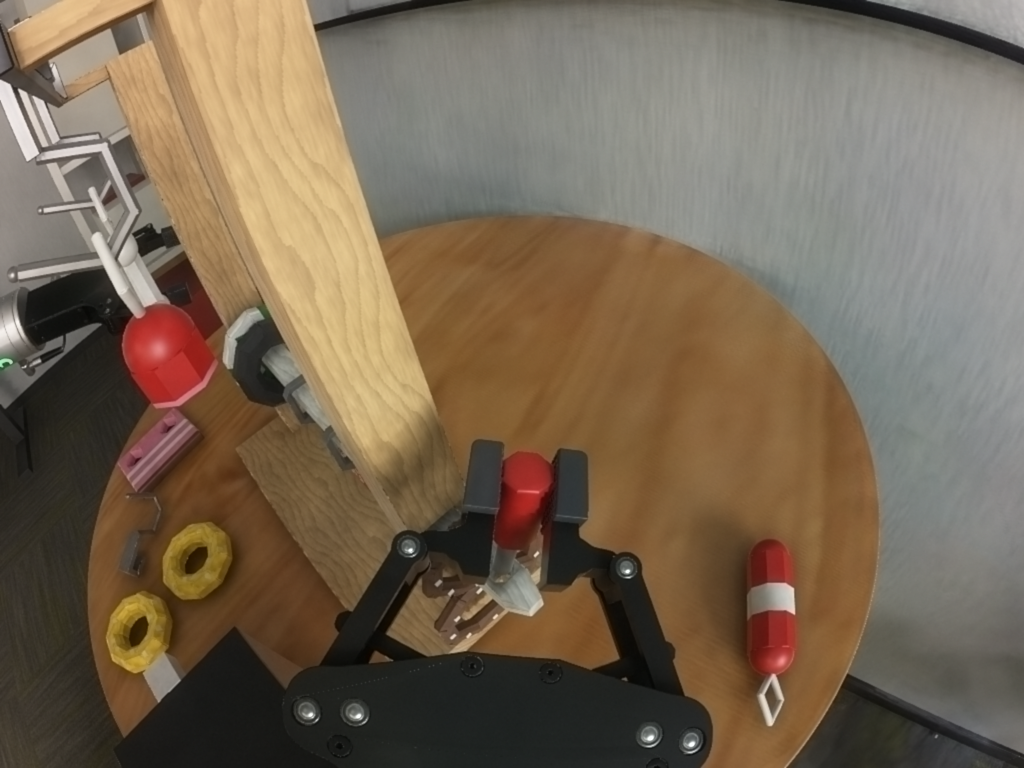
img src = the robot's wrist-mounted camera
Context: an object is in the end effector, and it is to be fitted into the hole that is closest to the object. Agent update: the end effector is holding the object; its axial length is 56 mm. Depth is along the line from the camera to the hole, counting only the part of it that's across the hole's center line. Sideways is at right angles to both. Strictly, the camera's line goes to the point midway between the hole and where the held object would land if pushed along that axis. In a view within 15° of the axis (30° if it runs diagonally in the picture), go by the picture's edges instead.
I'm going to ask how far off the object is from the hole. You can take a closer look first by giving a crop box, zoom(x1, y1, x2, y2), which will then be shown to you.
zoom(440, 510, 540, 610)
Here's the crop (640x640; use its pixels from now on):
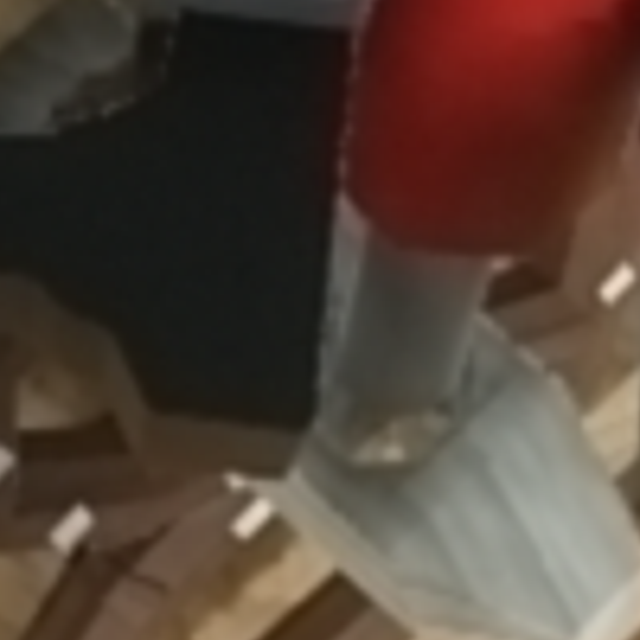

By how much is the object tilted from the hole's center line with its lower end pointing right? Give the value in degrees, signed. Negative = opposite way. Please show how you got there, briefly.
Lower end at (386, 396)
30 mm back along its center line: (469, 99)
If it were straight, that would be at (273, 112)
The difference has a component of 186.7 px right
At about 23.05 px/mm, that's 186.7 / 23.05 = 8.1 mm
Its back end leans asin(8.1 / 30) = 16° that way, so its lower end points left
Final answer: -16

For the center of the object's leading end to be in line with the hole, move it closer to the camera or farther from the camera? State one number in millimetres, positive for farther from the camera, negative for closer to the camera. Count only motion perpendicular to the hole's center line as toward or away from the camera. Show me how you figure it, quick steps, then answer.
Lower end at (386, 396), hole at (381, 388)
Gap along the axis ≈ 1.3 mm
Pushed straight in, it lands at (390, 406)
Its miss has a component of 20.4 px closer to the camera
Scale that way ≈ 17.27 px/mm
Offset = 20.4 / 17.27 = 1.2 mm
Final answer: 1.2

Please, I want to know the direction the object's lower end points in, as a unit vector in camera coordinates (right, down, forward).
[-0.14, 0.72, 0.68]

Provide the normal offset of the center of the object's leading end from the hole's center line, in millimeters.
1.2 mm
